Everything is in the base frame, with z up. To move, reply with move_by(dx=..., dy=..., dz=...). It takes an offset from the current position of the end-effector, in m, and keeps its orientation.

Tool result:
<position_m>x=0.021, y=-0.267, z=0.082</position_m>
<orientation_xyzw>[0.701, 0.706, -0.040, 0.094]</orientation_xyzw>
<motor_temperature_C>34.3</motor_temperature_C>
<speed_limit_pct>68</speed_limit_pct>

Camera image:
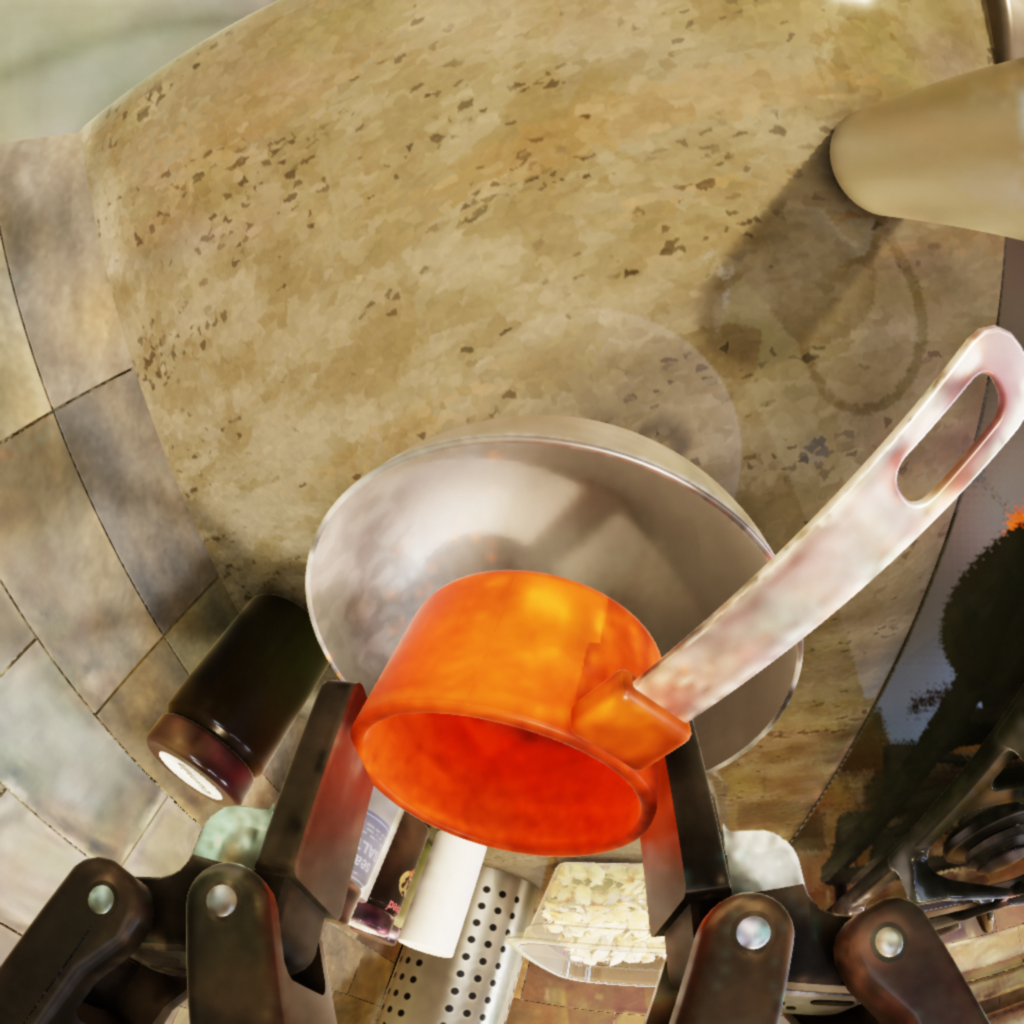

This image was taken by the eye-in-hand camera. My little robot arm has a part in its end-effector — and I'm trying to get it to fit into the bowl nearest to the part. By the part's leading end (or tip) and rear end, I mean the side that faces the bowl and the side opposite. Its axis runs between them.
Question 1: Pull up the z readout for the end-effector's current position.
0.082 m
